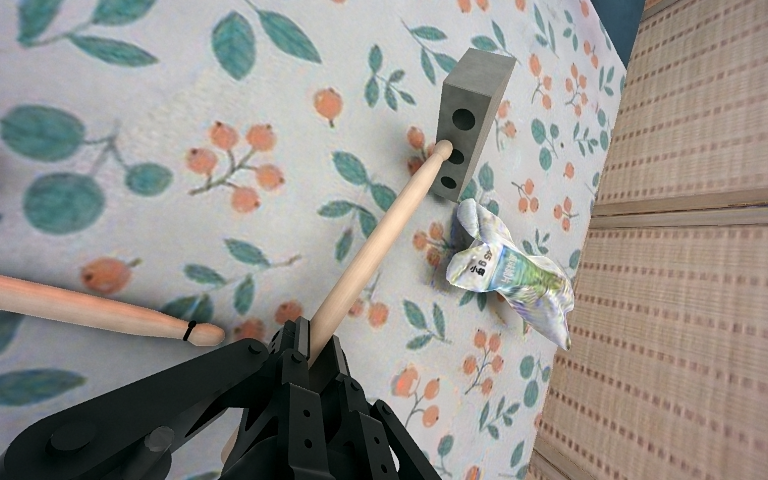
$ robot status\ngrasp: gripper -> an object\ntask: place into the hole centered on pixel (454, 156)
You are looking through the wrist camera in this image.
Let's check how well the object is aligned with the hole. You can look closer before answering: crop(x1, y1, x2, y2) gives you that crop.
crop(380, 100, 490, 210)
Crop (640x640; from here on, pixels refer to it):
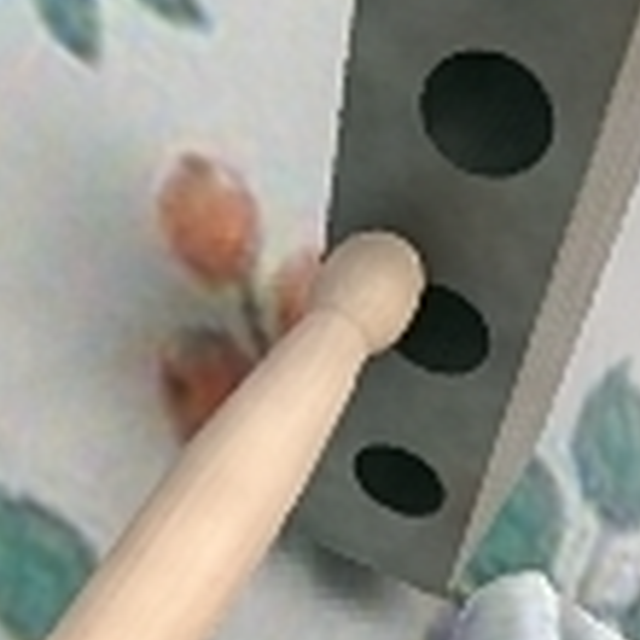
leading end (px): (395, 249)
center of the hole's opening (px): (434, 330)
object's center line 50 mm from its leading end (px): (198, 538)
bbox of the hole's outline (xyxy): [380, 282, 490, 375]
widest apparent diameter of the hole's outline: 117 px
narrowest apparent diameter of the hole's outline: 83 px
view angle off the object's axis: 50°
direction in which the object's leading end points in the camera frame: [0.55, -0.81, 0.23]
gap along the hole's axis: 0.3 mm
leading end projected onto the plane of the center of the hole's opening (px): (396, 247)
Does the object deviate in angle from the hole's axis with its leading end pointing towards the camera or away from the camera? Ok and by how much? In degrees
towards, 2°
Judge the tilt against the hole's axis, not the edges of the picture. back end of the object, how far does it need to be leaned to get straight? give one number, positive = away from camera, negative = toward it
-2°
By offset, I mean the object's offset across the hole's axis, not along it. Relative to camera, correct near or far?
Far
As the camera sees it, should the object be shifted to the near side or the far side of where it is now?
the far side
